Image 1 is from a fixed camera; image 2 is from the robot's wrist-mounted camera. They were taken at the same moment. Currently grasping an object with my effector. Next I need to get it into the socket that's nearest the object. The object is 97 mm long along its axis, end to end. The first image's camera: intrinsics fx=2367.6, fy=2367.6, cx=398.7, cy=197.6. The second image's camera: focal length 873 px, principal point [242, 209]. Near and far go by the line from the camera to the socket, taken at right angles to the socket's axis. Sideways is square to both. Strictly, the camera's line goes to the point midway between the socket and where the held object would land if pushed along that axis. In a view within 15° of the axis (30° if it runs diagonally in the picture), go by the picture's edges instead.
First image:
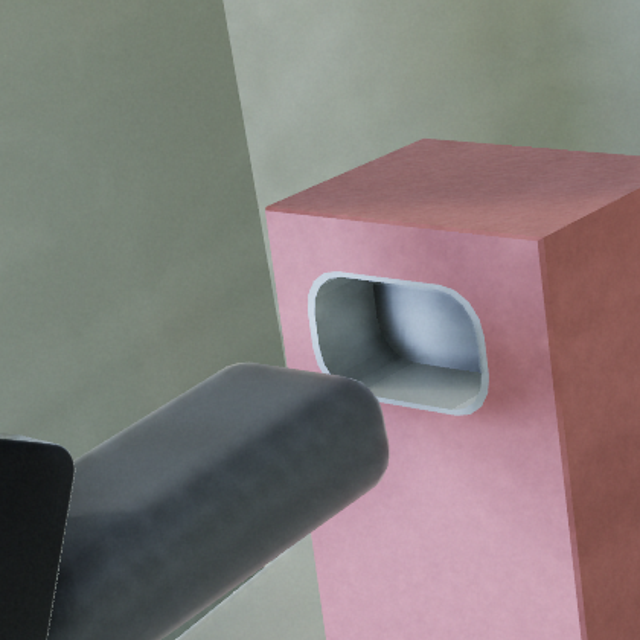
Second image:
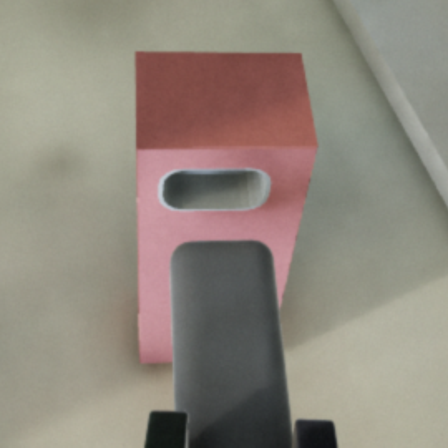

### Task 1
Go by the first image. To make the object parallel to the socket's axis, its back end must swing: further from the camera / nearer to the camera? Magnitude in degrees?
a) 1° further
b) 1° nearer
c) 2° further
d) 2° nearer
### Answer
d
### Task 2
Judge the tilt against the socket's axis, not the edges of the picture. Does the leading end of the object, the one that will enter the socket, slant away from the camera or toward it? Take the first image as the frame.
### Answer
toward
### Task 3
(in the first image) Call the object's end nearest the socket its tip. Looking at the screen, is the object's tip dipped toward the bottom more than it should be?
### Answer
No
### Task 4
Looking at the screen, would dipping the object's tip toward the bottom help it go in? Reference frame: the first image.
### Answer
Yes
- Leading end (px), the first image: [323, 410]
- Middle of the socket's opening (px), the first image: [395, 342]
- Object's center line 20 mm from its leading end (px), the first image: [206, 487]
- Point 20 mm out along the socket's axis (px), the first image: [285, 401]
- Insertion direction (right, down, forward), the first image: [0.62, -0.28, 0.73]
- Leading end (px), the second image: [220, 247]
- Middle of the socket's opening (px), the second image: [214, 190]
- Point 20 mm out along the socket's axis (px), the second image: [220, 258]
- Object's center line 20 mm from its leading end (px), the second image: [225, 325]
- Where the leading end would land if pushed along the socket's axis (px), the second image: [216, 198]
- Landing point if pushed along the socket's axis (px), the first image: [402, 367]
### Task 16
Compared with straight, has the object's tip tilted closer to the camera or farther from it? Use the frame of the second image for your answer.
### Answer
Closer to the camera.
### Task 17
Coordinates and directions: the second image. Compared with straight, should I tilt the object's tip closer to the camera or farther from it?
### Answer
Farther from the camera.
